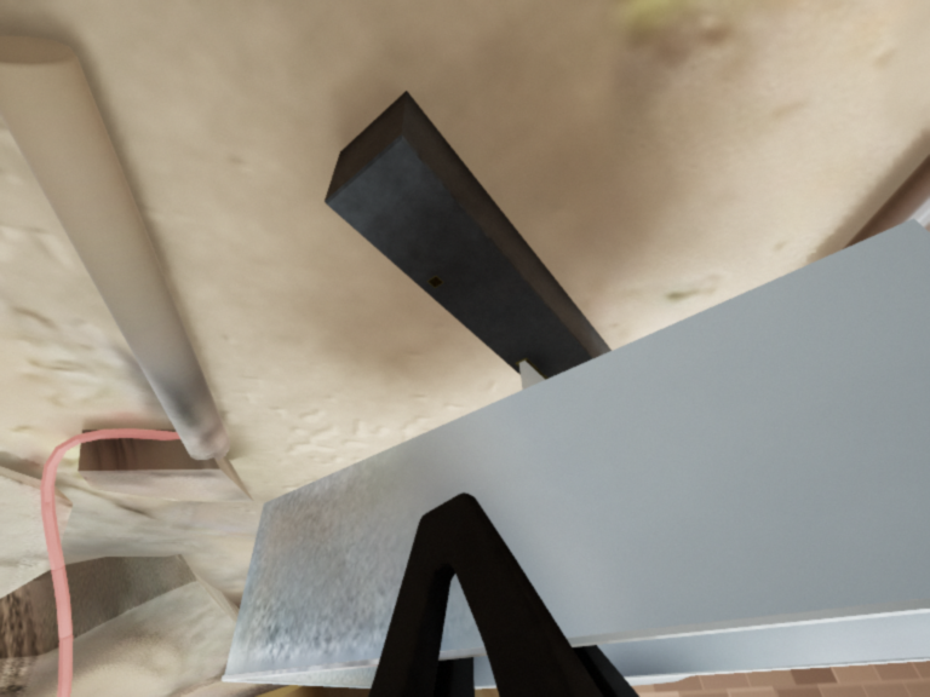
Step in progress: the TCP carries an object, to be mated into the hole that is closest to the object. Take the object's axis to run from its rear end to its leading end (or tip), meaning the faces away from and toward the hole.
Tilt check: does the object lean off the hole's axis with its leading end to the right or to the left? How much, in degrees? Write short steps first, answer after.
Leading end at x=537, y=376
50 mm back along its center line: x=559, y=500
If it were straight, that would be at x=562, y=500
The difference has a component of 2.8 px to the left
At about 3.15 px/mm, that's 2.8 / 3.15 = 0.9 mm
Its rear end leans asin(0.9 / 50) = 1° that way, so its leading end points to the right
=> 1° right
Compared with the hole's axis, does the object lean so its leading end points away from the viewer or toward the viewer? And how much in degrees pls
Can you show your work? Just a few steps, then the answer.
Leading end at x=537, y=376
50 mm back along its center line: x=559, y=500
If it were straight, that would be at x=562, y=500
The difference has a component of 0.3 px away from the viewer
At about 1.16 px/mm, that's 0.3 / 1.16 = 0.3 mm
Its rear end leans asin(0.3 / 50) = 0° that way
=> 0°
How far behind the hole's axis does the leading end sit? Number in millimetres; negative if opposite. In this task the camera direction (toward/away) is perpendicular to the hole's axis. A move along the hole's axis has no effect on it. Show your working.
Leading end at x=537, y=376, hole at x=539, y=377
Gap along the axis ≈ 2.3 mm
Pushed straight in, it lands at x=536, y=371
Its miss has a component of 6.4 px toward the viewer
Scale that way ≈ 1.47 px/mm
Offset = 6.4 / 1.47 = 4.4 mm
=> -4.4
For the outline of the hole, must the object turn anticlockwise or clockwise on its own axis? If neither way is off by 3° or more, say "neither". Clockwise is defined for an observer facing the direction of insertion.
neither
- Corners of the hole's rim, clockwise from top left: x=517, y=364, x=527, y=359, x=559, y=389, x=549, y=393
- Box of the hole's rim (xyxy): [517, 359, 559, 393]
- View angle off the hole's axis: 54°
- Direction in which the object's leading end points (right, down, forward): [-0.03, -0.76, 0.65]
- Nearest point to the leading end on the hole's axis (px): x=540, y=382
